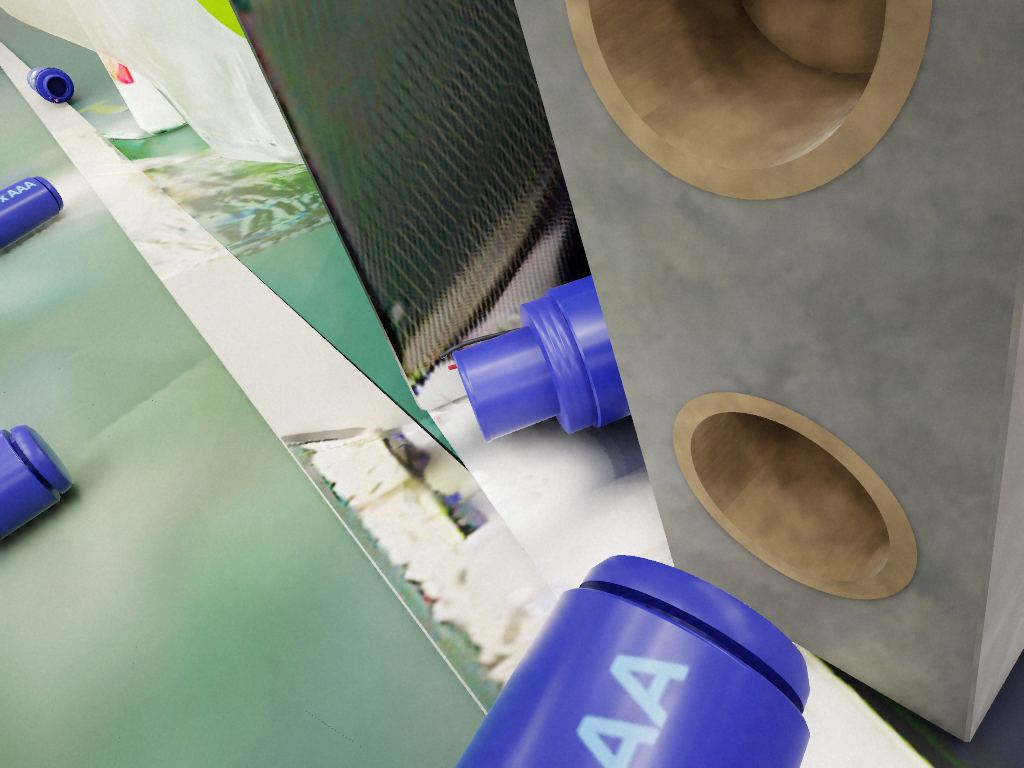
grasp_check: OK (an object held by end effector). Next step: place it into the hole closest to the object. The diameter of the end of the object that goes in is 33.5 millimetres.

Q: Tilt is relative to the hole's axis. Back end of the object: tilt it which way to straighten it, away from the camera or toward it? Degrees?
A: Toward the camera, 4°

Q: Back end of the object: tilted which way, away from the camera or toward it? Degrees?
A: Away from the camera, 4°

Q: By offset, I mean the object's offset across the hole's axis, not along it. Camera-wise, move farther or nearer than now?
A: Farther

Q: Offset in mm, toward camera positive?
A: 15.2 mm

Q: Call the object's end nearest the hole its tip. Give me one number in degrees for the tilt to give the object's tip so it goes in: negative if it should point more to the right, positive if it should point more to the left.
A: -13°
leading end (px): (700, 612)
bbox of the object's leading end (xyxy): [604, 547, 812, 675]
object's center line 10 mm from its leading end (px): (666, 684)
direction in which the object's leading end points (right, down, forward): [0.52, -0.74, 0.42]
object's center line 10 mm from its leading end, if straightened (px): (651, 671)
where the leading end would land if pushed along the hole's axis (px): (826, 462)
